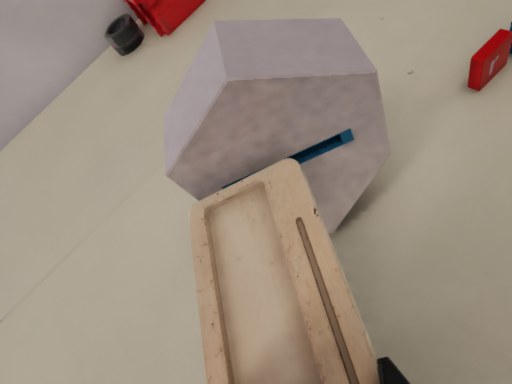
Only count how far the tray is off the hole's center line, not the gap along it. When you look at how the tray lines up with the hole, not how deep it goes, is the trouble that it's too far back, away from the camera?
No

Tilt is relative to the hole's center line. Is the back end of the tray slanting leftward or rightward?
It slants rightward.

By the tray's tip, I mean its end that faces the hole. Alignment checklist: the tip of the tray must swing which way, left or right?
right

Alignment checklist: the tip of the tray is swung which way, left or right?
left

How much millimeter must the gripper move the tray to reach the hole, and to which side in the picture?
24.8 mm to the right

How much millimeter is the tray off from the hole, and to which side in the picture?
24.8 mm to the left

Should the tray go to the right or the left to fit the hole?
It should go to the right.
